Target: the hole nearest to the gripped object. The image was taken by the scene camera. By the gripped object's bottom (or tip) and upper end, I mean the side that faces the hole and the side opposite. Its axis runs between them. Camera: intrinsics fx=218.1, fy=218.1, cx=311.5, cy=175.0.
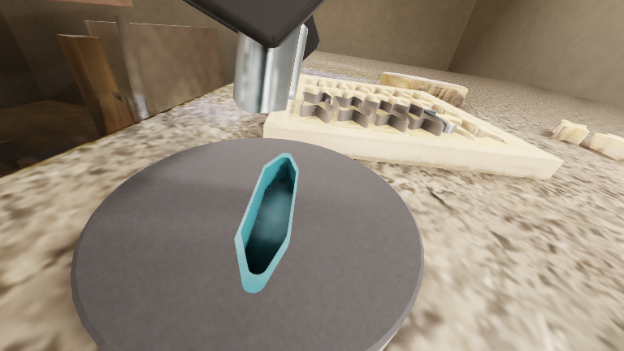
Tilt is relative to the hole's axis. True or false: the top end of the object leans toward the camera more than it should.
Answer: False

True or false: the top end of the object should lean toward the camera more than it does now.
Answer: True

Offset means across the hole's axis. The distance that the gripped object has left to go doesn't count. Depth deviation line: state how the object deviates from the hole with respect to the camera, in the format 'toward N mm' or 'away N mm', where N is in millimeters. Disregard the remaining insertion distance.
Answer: away 8.3 mm

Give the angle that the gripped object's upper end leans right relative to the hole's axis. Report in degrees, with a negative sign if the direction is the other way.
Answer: 6.6

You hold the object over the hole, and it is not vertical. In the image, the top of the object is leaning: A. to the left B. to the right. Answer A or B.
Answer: B

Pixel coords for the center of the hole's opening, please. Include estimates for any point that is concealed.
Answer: (273, 196)

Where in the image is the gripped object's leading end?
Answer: (271, 98)

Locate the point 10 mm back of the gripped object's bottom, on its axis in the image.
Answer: (276, 64)

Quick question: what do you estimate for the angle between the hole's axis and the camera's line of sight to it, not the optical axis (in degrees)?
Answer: 51.0 deg

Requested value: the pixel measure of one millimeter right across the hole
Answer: 2.8

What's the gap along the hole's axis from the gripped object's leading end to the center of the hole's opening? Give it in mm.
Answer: 32.9 mm

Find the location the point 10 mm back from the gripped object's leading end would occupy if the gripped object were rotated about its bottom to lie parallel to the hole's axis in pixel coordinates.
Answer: (272, 63)

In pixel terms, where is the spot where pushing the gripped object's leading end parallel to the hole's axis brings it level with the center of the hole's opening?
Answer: (269, 183)
